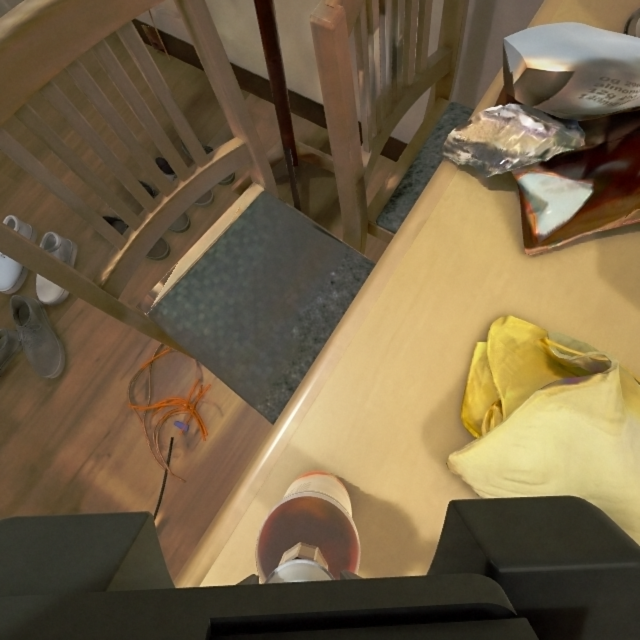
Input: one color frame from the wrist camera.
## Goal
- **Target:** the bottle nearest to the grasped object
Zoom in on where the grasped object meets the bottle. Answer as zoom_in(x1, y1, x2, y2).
zoom_in(220, 450, 410, 640)
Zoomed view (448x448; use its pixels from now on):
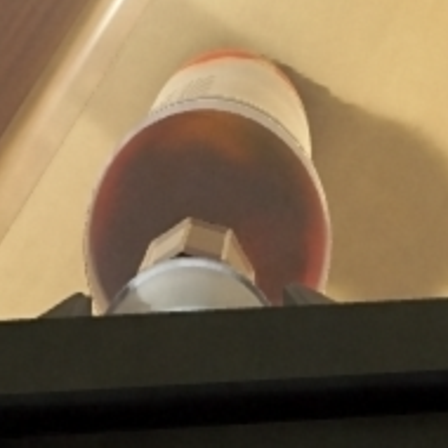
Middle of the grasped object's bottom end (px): (188, 371)
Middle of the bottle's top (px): (188, 315)
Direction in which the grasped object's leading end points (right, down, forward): [-0.05, 0.32, 0.95]
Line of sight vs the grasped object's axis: 19°
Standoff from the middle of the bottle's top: 43 mm
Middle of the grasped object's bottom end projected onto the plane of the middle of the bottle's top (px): (208, 278)

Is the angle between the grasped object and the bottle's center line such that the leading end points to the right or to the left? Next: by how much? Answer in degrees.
Left, 5°

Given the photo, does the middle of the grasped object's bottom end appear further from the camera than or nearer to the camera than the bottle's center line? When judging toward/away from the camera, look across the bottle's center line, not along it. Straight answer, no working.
Nearer

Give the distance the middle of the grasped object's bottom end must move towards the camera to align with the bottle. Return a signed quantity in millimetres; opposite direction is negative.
-7
